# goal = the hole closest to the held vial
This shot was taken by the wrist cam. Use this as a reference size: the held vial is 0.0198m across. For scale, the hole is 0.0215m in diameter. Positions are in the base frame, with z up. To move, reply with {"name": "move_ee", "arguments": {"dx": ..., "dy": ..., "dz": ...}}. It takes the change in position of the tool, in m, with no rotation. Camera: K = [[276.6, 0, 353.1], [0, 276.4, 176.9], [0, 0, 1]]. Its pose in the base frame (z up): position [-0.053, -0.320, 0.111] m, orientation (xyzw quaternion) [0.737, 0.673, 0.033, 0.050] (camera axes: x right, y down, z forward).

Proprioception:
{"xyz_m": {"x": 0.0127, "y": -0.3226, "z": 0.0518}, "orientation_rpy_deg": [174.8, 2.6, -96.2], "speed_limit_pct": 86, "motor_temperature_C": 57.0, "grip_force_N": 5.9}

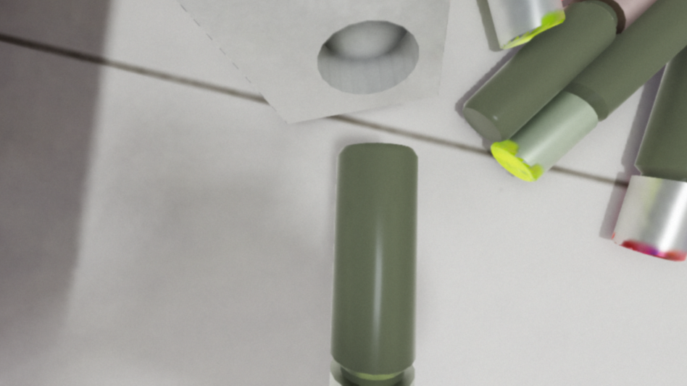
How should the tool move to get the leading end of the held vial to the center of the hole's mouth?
{"name": "move_ee", "arguments": {"dx": -0.0188, "dy": -0.0009, "dz": 0.0072}}

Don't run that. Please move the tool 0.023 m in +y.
{"name": "move_ee", "arguments": {"dx": 0.0000, "dy": 0.0230, "dz": 0.0000}}
